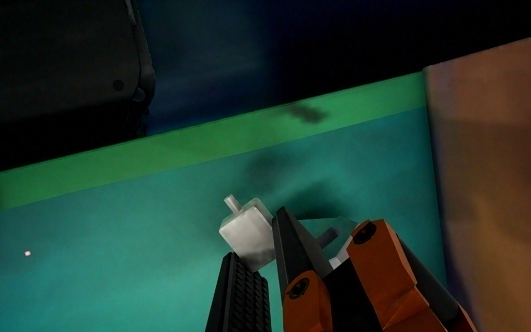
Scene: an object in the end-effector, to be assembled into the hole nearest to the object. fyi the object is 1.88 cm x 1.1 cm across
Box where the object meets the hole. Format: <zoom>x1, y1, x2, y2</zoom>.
<zoom>200, 142, 390, 332</zoom>
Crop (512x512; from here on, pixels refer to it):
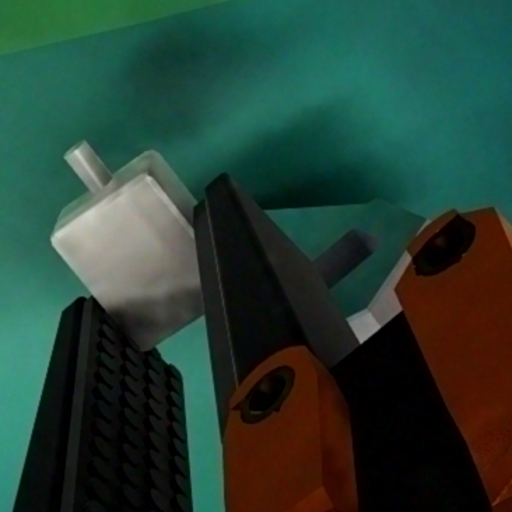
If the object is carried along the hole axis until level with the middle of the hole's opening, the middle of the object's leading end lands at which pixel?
(251, 381)
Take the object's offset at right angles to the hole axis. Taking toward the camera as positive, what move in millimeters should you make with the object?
-15.7 mm
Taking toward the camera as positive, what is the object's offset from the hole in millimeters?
15.7 mm
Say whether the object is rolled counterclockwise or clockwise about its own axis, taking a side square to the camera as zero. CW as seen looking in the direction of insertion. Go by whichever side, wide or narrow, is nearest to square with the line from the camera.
clockwise
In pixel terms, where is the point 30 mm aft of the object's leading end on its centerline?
(72, 155)
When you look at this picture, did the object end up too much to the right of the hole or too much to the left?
left
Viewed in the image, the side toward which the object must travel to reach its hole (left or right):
Right
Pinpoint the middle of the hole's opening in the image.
(320, 275)
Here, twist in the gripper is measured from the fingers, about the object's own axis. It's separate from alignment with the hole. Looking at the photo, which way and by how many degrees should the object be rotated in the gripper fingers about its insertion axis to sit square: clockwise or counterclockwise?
counterclockwise, 5°
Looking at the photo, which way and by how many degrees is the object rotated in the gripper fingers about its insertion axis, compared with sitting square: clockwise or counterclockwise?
clockwise, 5°
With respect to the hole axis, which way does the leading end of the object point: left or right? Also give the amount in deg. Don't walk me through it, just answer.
0 deg
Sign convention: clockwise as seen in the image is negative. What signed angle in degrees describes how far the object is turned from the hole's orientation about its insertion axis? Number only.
-19
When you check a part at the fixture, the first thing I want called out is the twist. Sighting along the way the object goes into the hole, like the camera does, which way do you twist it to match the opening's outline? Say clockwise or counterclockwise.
counterclockwise
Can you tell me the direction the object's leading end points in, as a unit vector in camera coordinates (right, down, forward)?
[0.60, 0.78, 0.17]
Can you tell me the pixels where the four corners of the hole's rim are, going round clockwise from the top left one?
(259, 305), (354, 226), (384, 243), (283, 328)
